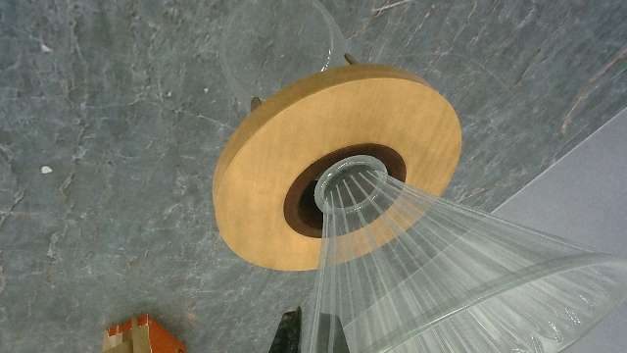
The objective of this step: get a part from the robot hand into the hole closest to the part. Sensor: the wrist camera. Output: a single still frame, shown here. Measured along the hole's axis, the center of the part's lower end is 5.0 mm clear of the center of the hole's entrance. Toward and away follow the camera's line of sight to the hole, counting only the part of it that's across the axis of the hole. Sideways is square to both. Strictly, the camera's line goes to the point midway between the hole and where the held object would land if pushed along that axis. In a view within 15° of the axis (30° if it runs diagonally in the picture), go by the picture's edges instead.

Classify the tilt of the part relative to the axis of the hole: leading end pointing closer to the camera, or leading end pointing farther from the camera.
Farther
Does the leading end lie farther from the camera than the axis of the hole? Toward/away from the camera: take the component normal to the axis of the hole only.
No
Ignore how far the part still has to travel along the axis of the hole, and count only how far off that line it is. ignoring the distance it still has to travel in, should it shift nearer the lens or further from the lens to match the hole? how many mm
further from the lens, 12.4 mm
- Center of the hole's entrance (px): [347, 196]
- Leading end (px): [350, 185]
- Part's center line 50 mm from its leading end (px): [408, 283]
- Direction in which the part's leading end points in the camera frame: [-0.30, -0.62, 0.72]
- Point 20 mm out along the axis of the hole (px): [364, 229]
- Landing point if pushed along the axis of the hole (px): [346, 177]
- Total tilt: 4°
